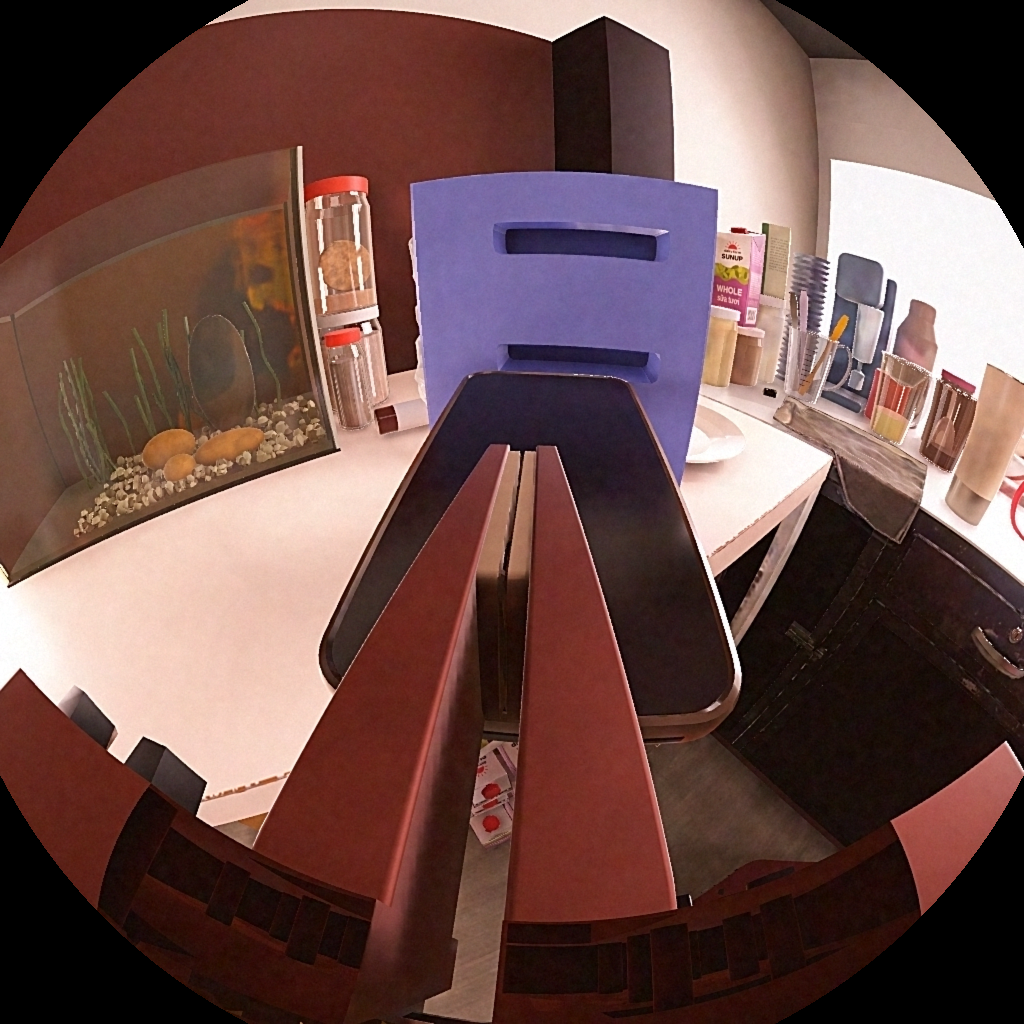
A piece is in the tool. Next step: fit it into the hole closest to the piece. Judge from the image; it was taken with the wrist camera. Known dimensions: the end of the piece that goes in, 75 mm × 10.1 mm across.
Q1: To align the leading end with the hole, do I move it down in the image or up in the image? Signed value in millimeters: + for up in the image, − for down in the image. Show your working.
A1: Leading end at (547, 381), hole at (578, 362)
Gap along the axis ≈ 15.9 mm
Pushed straight in, it lands at (550, 372)
Its miss has a component of 12.1 px down in the image
Scale that way ≈ 1.93 px/mm
Offset = 12.1 / 1.93 = 6.3 mm
=> 6.3

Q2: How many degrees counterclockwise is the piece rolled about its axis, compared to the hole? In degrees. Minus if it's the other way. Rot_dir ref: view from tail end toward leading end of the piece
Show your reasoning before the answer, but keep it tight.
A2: Across its leading end, its midline runs from (478, 379) to (616, 385)
Matched to the hole, that would run from (479, 380) to (616, 384)
So it's rolled about 1° clockwise
=> -1

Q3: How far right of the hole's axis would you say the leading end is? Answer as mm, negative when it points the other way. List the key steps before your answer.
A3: Leading end at (547, 381), hole at (578, 362)
Gap along the axis ≈ 15.9 mm
Pushed straight in, it lands at (550, 372)
Its miss has a component of 27.8 px left
Scale that way ≈ 2.03 px/mm
Offset = 27.8 / 2.03 = 13.7 mm
=> -13.7

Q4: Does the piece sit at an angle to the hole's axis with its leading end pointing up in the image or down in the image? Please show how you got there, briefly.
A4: Leading end at (547, 381)
50 mm back along its center line: (545, 427)
If it were straight, that would be at (536, 421)
The difference has a component of 6.3 px down in the image
At about 2.64 px/mm, that's 6.3 / 2.64 = 2.4 mm
Its tail end leans asin(2.4 / 50) = 3° that way, so its leading end points up in the image
=> Up

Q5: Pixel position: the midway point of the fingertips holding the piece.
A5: (521, 507)

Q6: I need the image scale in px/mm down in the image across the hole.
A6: 1.9

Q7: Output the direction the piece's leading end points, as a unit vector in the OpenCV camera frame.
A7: [0.09, -0.61, 0.78]
